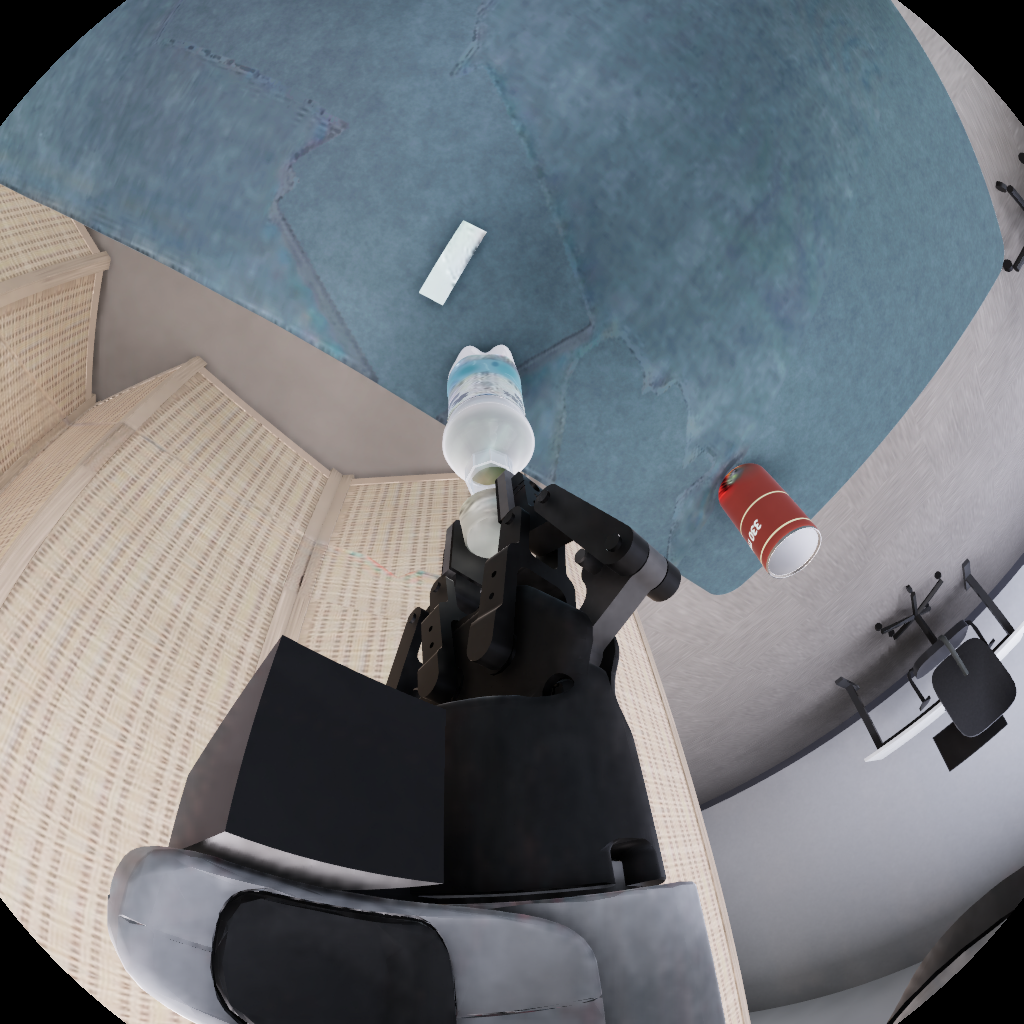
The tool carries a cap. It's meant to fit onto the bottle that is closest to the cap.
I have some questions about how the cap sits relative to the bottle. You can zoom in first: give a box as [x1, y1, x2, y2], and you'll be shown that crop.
[430, 440, 560, 570]
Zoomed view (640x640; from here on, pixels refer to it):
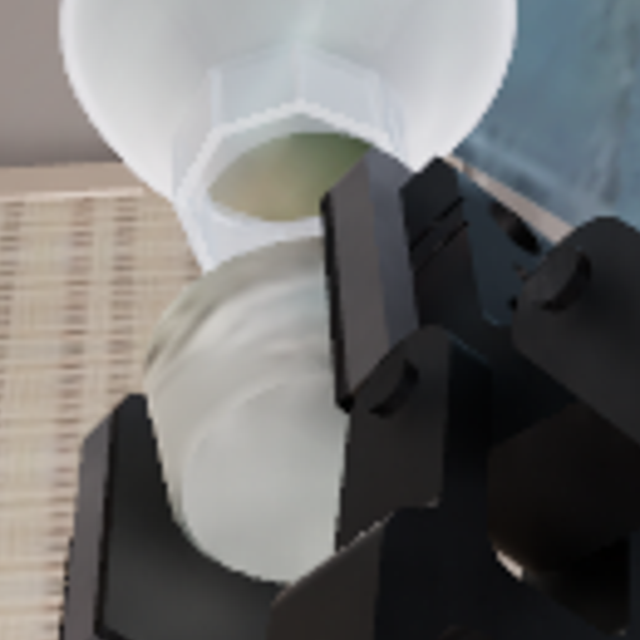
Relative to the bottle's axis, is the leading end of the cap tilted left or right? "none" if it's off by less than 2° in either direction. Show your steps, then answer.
Leading end at [301, 359]
10 mm back along its center line: [319, 429]
If it were straight, that would be at [307, 422]
The difference has a component of 11.1 px right
At about 10.41 px/mm, that's 11.1 / 10.41 = 1.1 mm
Its rear end leans asin(1.1 / 10) = 6° that way, so its leading end points left
So: left
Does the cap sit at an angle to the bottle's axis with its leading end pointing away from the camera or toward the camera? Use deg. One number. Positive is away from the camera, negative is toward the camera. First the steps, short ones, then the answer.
If it were straight, the cap would be seen about 37° from end-on
It's seen about 44° from end-on
Its rear end leans 44 - 37 = 7° away from the camera, so its leading end points toward the camera
So: -7
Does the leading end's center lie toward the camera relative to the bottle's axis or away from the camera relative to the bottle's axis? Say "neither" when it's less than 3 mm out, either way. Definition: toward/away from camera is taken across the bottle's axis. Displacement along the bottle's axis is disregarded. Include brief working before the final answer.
Leading end at [301, 359], bottle at [293, 205]
Gap along the axis ≈ 24.8 mm
Pushed straight on, it lands at [288, 222]
Its miss has a component of 17.1 px away from the camera
Scale that way ≈ 7.71 px/mm
Offset = 17.1 / 7.71 = 2.2 mm
So: neither
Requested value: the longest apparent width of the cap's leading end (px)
316
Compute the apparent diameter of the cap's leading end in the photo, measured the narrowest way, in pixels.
228
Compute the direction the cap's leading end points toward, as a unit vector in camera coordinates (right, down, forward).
[-0.20, -0.67, 0.71]
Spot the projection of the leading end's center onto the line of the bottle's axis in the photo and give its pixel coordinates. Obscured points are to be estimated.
[307, 341]
